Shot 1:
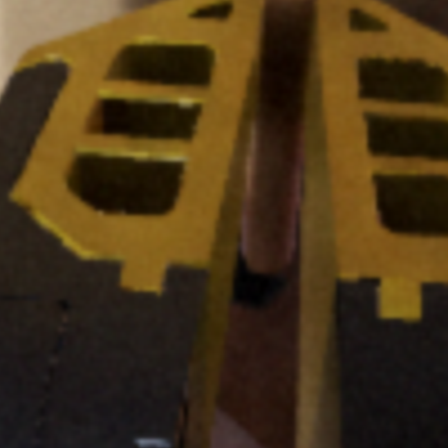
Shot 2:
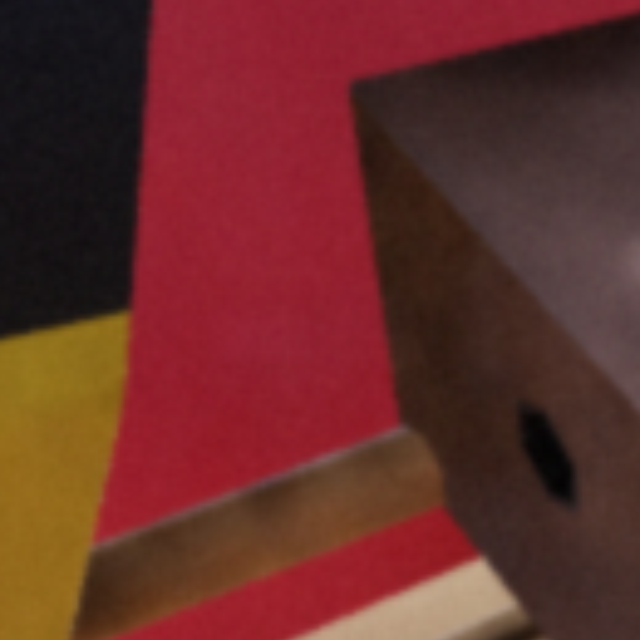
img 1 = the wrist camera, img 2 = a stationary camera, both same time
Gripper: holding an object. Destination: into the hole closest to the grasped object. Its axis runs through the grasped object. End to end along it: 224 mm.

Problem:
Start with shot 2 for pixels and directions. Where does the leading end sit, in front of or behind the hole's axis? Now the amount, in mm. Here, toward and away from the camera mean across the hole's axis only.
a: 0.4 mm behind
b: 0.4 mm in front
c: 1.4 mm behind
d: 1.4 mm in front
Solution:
c

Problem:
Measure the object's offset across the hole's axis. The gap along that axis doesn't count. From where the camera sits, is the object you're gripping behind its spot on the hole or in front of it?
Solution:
Behind
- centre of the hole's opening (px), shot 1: (250, 277)
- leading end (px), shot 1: (266, 253)
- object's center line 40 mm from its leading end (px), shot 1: (285, 56)
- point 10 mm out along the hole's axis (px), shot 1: (254, 235)
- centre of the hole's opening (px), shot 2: (547, 456)
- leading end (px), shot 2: (424, 464)
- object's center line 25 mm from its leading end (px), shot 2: (128, 581)
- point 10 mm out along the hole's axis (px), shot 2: (445, 498)
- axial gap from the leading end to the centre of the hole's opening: 10.1 mm
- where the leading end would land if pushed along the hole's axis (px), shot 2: (527, 424)
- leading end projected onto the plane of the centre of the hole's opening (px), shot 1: (261, 296)

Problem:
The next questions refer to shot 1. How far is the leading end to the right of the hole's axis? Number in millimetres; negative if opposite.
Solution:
2.0

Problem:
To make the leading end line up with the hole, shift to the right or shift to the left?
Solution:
left
